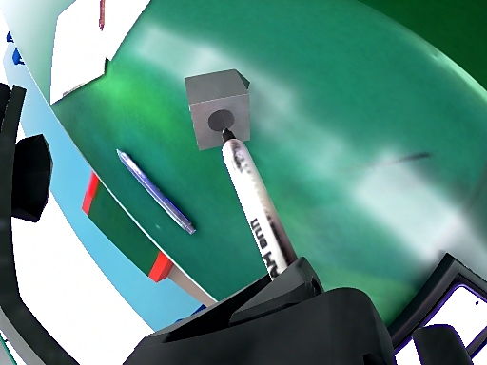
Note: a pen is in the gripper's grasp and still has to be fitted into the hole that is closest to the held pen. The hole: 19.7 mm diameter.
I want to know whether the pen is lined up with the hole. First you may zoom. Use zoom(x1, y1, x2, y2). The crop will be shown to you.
zoom(150, 70, 270, 190)
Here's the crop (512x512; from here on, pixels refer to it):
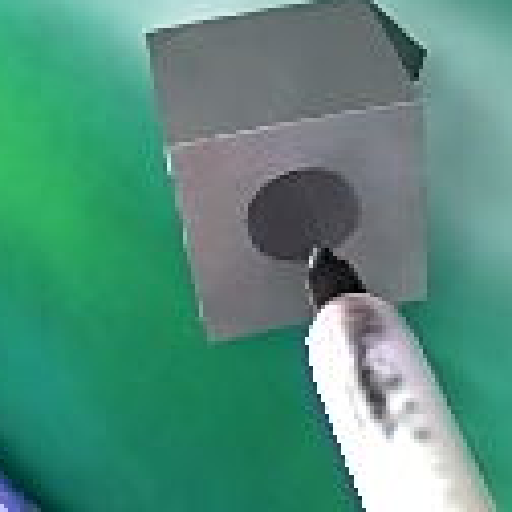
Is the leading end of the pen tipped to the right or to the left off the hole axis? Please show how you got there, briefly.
Leading end at (318, 249)
50 mm back along its center line: (422, 491)
If it were straight, that would be at (395, 479)
The difference has a component of 22.5 px to the right
At about 7.38 px/mm, that's 22.5 / 7.38 = 3.0 mm
Its rear end leans asin(3.0 / 50) = 3° that way, so its leading end points to the left
Final answer: left
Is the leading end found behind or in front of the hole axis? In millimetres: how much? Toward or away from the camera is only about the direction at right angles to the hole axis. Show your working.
Leading end at (318, 249), hole at (303, 216)
Gap along the axis ≈ 6.6 mm
Pushed straight in, it lands at (310, 226)
Its miss has a component of 11.5 px away from the viewer
Scale that way ≈ 4.6 px/mm
Offset = 11.5 / 4.6 = 2.5 mm
Final answer: behind, 2.5 mm
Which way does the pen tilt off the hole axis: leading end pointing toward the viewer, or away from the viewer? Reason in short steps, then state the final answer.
Leading end at (318, 249)
50 mm back along its center line: (422, 491)
If it were straight, that would be at (395, 479)
The difference has a component of 22.0 px away from the viewer
At about 4.36 px/mm, that's 22.0 / 4.36 = 5.0 mm
Its rear end leans asin(5.0 / 50) = 6° that way, so its leading end points toward the viewer
Final answer: toward
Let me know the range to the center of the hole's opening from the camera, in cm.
17.7 cm
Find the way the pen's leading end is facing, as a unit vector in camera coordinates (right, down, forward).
[-0.33, -0.79, 0.51]
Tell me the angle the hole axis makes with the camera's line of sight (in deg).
38°
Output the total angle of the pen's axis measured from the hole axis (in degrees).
7°
